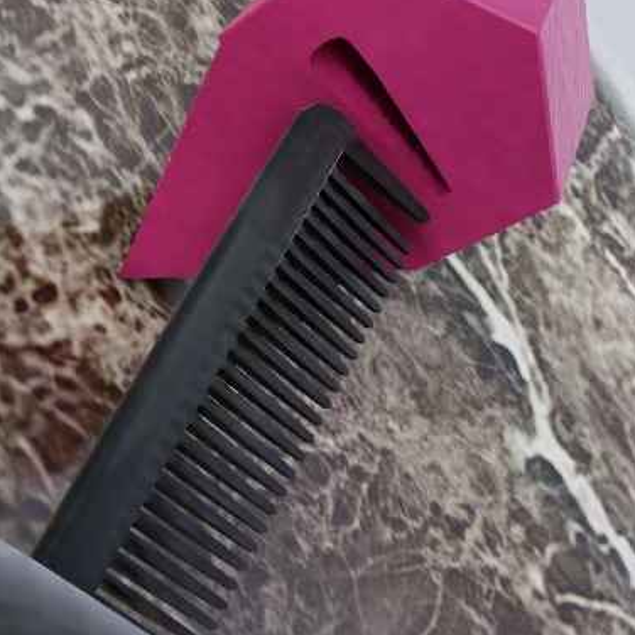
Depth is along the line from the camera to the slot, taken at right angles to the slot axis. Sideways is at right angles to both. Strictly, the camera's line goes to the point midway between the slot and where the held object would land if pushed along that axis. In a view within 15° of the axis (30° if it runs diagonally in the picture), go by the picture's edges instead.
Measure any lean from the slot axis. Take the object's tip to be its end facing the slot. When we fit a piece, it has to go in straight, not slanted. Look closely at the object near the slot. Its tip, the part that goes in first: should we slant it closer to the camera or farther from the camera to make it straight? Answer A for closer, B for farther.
B
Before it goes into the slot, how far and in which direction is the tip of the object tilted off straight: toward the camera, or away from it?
13° toward the camera
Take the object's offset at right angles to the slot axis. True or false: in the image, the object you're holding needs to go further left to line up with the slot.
True
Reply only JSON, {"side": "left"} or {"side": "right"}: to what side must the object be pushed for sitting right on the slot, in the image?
{"side": "left"}
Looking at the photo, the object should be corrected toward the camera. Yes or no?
Yes
